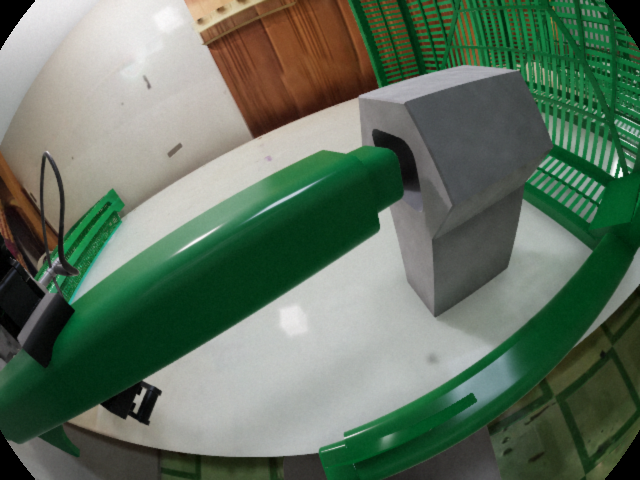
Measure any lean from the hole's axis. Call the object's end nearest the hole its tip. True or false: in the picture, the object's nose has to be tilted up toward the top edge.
False

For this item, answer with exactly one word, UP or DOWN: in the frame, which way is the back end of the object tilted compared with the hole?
DOWN

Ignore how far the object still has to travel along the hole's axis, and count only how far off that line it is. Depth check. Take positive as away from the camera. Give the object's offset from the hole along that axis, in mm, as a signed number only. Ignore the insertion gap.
-5.9

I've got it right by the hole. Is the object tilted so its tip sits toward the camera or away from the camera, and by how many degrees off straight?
Tip away from the camera, 16.1°

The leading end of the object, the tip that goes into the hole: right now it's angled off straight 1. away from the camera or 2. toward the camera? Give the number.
1

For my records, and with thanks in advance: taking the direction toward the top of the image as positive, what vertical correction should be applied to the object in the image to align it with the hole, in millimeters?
-1.3 mm

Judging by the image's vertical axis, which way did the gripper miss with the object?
Up

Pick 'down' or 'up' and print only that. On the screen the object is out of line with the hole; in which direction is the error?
up
